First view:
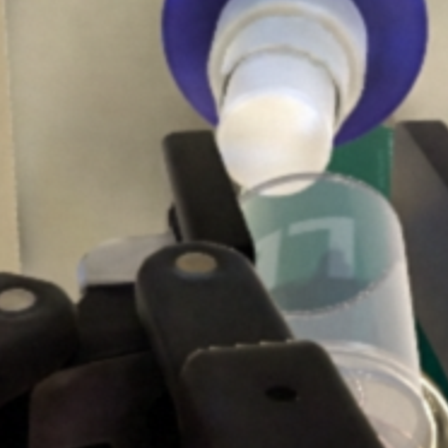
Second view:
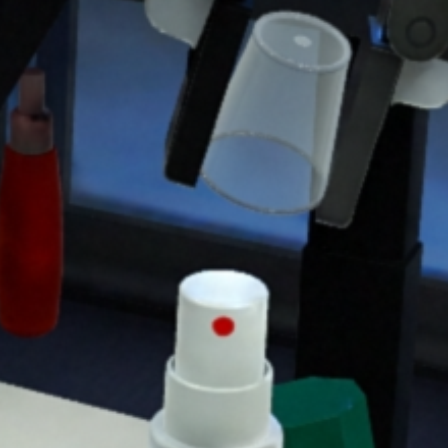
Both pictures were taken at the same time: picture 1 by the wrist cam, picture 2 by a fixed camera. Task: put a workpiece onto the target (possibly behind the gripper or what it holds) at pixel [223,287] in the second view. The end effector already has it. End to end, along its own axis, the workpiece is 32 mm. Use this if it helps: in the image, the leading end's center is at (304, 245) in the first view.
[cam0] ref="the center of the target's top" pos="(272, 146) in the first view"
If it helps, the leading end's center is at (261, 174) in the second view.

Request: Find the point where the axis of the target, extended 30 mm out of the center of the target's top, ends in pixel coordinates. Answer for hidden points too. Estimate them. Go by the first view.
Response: (257, 241)
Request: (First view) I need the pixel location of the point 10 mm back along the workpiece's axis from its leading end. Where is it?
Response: (315, 298)
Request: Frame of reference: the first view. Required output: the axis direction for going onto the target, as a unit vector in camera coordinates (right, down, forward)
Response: [0.23, -0.36, 0.90]
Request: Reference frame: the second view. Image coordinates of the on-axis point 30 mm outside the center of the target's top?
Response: (231, 146)
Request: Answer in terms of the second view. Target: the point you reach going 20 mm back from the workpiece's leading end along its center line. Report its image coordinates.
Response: (287, 89)
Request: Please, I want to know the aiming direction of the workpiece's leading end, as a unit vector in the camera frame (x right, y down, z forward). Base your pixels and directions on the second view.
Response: [-0.27, 0.75, 0.61]
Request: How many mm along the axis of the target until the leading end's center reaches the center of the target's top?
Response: 25.6 mm
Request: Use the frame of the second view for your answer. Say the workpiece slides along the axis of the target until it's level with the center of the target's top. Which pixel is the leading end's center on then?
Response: (253, 294)
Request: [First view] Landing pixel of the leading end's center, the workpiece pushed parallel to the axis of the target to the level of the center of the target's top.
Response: (311, 164)
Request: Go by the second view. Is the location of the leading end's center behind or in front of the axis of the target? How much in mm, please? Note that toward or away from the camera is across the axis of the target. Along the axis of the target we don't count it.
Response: 2.6 mm in front
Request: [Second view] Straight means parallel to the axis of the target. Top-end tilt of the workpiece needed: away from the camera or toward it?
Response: The top end needs tilting 13° away from the camera.
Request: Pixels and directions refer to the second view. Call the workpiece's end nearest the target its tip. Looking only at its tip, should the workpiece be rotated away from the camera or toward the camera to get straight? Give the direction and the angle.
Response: Toward the camera, 13°
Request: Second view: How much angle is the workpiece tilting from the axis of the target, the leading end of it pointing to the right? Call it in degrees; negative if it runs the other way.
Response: -11
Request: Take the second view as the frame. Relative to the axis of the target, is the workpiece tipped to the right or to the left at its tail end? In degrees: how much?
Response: 11° right
